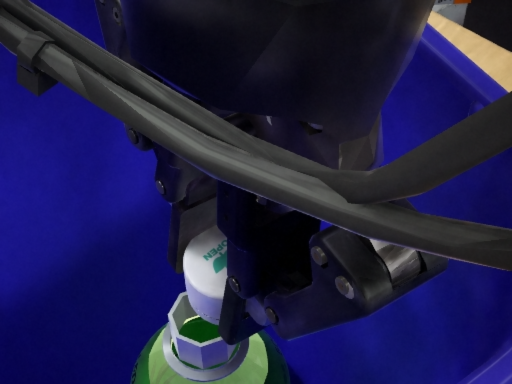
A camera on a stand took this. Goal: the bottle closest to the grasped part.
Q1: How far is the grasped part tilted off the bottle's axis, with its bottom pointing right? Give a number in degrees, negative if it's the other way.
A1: 1
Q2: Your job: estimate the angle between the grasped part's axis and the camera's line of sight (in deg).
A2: 28°
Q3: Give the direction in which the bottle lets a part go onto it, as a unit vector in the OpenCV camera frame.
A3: [0.01, 0.60, 0.80]
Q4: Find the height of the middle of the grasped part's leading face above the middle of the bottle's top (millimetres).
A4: 4.6 mm
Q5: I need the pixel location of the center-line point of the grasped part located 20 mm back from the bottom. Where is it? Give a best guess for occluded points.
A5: (226, 260)
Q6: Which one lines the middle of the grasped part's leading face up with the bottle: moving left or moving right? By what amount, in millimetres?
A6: Left, 10.2 mm
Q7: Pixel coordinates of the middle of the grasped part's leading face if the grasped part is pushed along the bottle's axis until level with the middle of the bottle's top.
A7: (229, 295)
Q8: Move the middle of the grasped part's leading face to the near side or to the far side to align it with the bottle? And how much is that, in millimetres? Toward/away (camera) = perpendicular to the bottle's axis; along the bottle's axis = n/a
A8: Near side, 7.3 mm
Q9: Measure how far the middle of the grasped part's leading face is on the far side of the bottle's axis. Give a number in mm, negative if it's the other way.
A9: 7.3
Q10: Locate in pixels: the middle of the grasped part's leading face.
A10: (229, 288)
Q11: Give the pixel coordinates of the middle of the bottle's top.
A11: (202, 315)
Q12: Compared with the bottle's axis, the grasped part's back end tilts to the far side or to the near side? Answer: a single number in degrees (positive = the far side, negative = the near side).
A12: -3
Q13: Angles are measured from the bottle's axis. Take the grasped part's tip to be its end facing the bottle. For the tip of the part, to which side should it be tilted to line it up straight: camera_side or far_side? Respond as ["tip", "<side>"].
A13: ["tip", "camera_side"]
